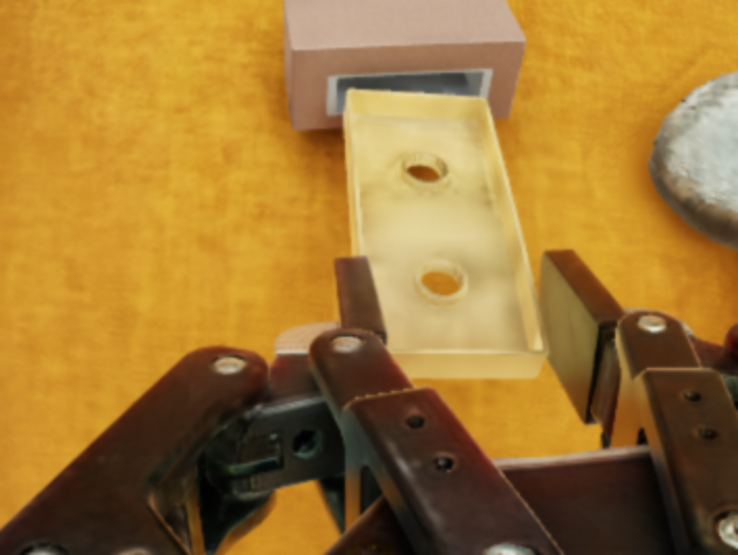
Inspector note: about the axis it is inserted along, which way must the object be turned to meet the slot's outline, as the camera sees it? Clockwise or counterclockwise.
counterclockwise
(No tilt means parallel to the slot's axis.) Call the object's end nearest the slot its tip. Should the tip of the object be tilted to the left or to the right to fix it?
The tip should be tilted to the left.
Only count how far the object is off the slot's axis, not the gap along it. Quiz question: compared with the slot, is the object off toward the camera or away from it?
Toward it
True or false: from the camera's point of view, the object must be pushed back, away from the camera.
True
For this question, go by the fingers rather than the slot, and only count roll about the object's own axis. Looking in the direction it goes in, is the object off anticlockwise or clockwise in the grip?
clockwise
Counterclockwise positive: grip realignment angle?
+4°
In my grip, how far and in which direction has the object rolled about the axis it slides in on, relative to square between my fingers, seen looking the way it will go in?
4° clockwise
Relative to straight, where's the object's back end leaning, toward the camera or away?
It's leaning toward the camera.
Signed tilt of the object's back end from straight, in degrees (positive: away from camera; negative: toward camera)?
-3°
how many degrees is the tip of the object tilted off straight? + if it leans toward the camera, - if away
-3°
